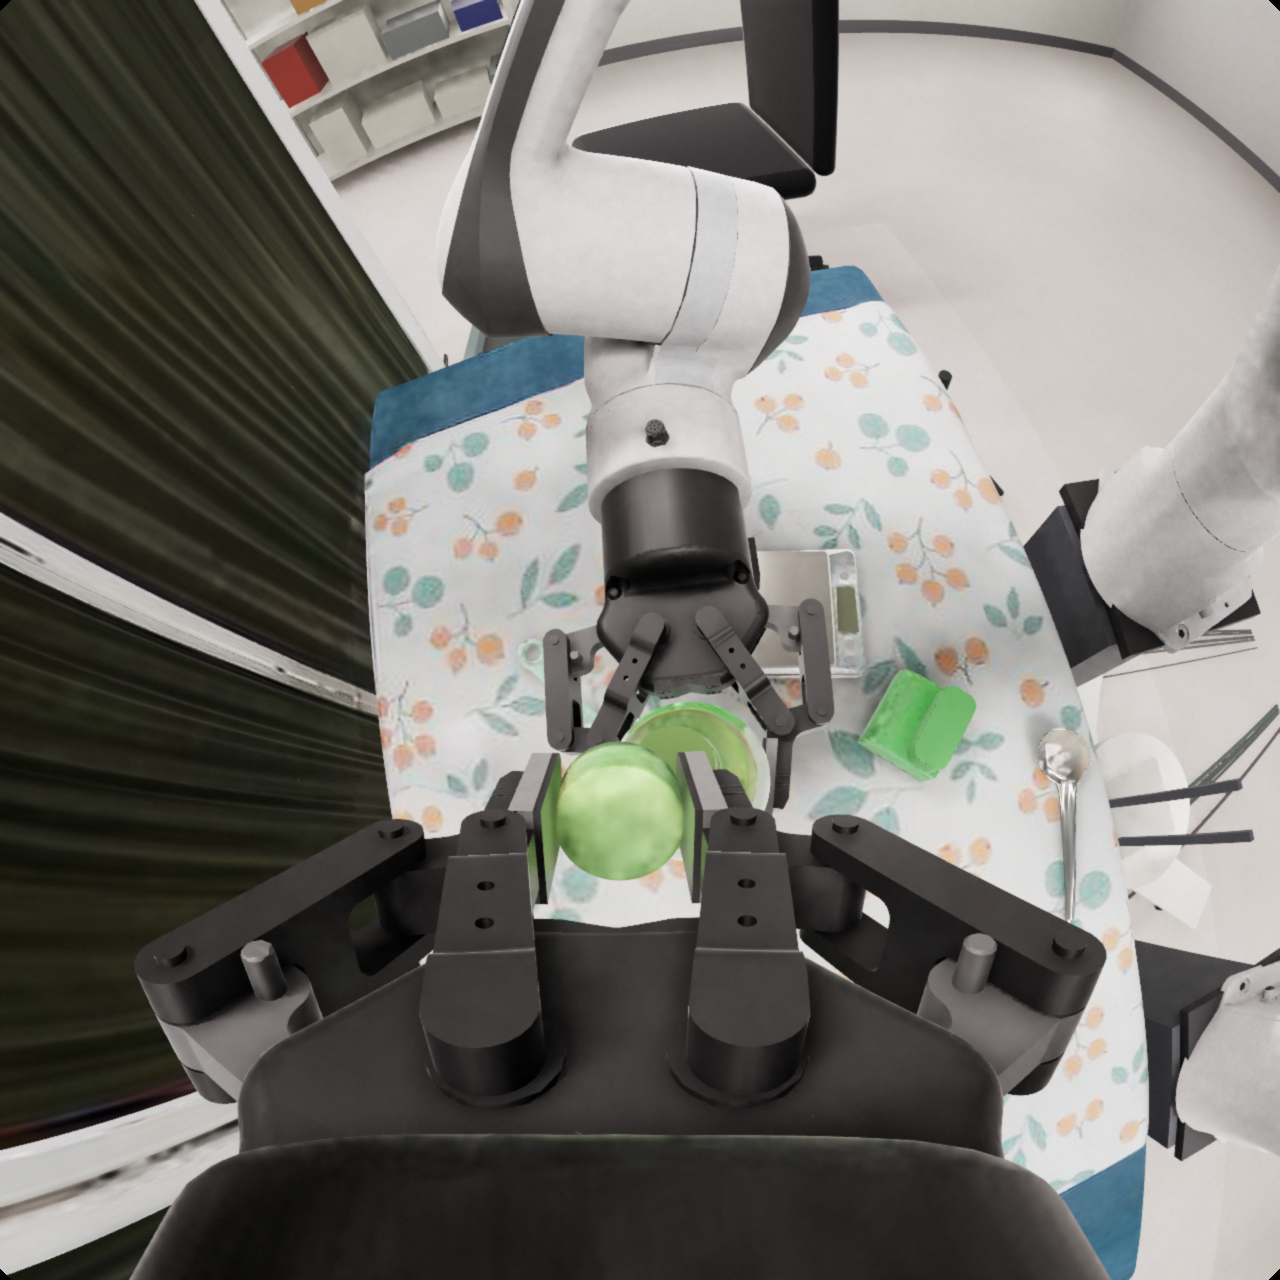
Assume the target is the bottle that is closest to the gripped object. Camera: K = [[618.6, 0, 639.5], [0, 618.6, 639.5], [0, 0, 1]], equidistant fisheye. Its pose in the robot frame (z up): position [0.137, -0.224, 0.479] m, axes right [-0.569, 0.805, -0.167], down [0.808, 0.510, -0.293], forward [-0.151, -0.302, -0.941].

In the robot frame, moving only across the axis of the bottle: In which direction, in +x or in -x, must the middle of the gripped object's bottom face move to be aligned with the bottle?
-x

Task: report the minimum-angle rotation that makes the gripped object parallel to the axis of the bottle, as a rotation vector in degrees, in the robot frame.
[23, -14, 0]

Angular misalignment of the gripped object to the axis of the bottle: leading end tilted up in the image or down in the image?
Up

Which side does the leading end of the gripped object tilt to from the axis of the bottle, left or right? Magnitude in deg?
Left, 11 degrees

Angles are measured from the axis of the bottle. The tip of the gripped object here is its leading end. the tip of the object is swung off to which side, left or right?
left

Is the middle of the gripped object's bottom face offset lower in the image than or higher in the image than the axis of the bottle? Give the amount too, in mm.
Lower, 11.0 mm

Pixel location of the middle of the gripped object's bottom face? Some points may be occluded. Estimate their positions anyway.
(619, 798)

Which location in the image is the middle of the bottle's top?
(673, 766)

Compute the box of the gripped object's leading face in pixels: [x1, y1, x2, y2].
[559, 741, 679, 851]

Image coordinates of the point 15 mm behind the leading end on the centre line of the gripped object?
(619, 823)

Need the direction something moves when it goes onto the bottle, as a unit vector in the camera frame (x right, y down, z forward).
[0.17, 0.29, 0.94]

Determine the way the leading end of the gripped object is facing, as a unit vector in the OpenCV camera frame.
[-0.03, -0.13, 0.99]

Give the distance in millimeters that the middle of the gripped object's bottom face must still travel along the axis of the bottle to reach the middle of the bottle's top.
Unclear when looking along the axis: roughly 27 to 47 mm. A side view would help.

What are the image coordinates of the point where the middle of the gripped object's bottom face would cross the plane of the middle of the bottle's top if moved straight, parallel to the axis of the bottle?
(640, 803)

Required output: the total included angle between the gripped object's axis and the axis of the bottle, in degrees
27 degrees
